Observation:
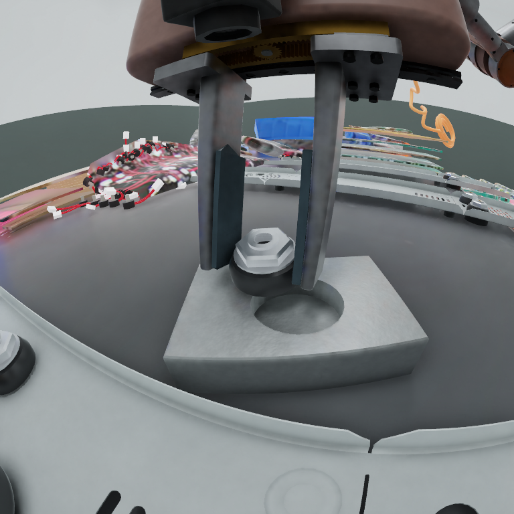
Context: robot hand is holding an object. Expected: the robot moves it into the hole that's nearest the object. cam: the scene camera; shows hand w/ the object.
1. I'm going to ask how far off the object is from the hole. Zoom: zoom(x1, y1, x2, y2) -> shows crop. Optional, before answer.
zoom(190, 180, 400, 390)
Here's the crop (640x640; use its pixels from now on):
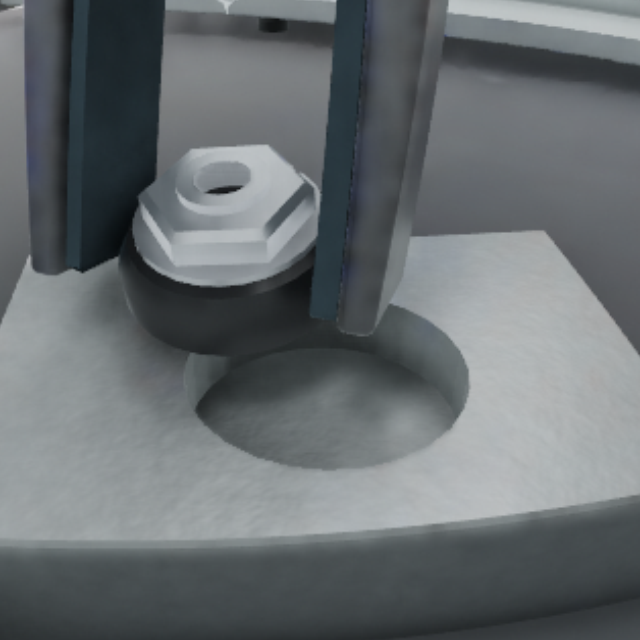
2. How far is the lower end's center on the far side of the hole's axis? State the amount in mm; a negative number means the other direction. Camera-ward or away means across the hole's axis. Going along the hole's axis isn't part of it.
15.6
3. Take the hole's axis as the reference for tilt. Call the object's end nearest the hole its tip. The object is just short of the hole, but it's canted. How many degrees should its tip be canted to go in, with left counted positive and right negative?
+4°
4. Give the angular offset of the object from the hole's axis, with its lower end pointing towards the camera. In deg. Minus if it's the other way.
-13
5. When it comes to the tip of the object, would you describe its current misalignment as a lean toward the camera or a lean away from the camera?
Away
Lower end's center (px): (236, 270)
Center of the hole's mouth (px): (327, 368)
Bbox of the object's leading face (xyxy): [125, 201, 348, 355]
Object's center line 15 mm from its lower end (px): (222, 177)
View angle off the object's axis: 48°
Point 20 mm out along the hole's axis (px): (332, 213)
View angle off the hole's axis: 53°
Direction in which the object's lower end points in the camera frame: [0.13, 0.76, 0.63]
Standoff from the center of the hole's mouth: 4.3 mm
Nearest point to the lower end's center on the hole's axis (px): (328, 338)
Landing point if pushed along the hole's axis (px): (237, 298)
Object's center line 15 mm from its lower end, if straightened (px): (231, 163)
